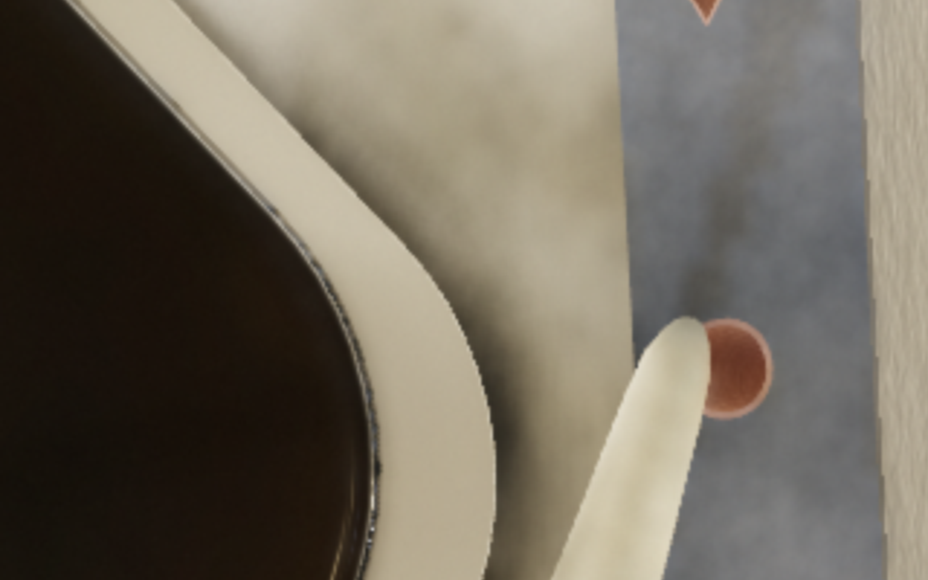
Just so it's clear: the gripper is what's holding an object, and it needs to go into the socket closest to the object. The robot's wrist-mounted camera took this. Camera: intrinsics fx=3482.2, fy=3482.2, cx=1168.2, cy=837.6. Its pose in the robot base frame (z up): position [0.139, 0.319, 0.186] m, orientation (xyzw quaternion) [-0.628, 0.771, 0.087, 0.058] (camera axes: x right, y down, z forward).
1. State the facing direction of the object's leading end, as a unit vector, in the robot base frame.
[0.31, 0.20, -0.93]
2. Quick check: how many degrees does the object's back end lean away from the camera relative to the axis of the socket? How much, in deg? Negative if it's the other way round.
-18
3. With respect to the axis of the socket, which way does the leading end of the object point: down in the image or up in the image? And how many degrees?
11 deg up
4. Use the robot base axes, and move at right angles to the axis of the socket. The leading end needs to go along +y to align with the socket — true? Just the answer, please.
no
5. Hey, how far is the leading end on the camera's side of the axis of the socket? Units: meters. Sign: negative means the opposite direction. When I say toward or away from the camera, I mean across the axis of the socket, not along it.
-0.003
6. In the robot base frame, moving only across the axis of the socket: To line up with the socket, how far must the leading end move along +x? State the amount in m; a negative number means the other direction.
-0.003
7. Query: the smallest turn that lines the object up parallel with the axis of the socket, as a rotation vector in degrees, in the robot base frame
[-12, 18, 0]
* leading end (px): [688, 331]
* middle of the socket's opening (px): [724, 368]
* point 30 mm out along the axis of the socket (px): [586, 338]
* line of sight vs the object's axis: 11 deg
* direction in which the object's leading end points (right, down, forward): [-0.07, -0.32, 0.94]
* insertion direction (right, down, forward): [0.20, -0.06, 0.98]
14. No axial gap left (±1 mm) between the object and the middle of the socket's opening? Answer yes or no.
yes
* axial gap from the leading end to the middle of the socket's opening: 0.001 m
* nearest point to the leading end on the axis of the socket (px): [721, 367]
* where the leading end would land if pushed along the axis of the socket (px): [692, 332]
